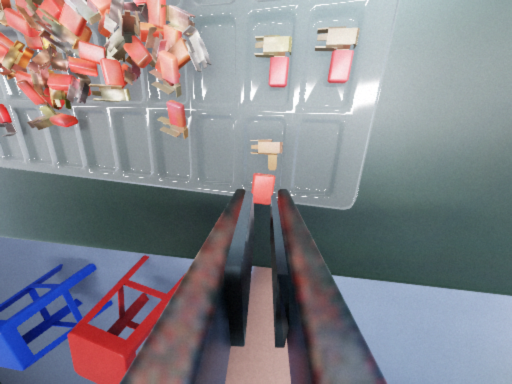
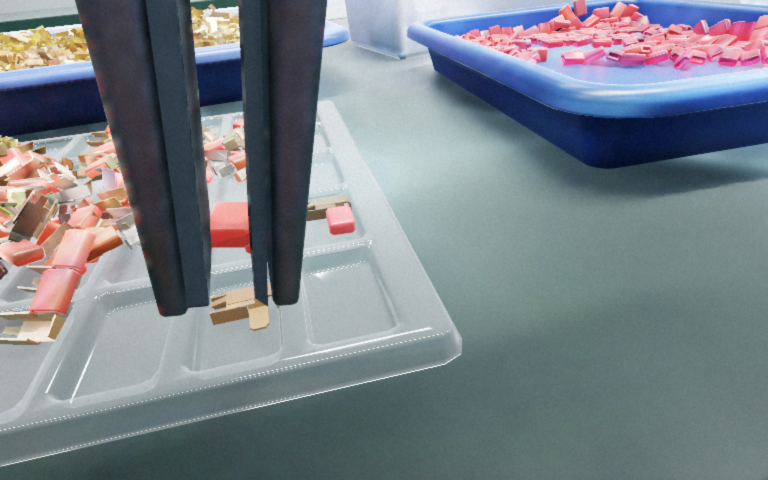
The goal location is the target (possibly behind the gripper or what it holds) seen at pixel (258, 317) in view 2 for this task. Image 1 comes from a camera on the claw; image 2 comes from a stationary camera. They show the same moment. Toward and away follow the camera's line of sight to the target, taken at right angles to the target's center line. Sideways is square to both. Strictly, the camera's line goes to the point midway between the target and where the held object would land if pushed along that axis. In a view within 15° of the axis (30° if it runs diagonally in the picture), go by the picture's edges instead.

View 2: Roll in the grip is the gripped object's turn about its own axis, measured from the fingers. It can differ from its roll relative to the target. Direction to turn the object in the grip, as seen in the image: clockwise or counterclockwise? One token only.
counterclockwise
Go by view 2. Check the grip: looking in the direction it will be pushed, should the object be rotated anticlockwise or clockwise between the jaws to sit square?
It should be rotated anticlockwise between the jaws.
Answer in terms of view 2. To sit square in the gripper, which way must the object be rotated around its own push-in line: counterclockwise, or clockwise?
It must be rotated counterclockwise, by 7 degrees.
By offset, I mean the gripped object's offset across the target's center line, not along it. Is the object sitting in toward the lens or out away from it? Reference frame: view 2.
in
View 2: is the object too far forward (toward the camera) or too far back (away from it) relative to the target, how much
too far forward, 5.8 mm
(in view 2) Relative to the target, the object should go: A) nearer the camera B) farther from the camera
B
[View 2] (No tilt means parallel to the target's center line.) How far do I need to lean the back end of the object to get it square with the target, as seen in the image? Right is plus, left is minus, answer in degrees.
-10°
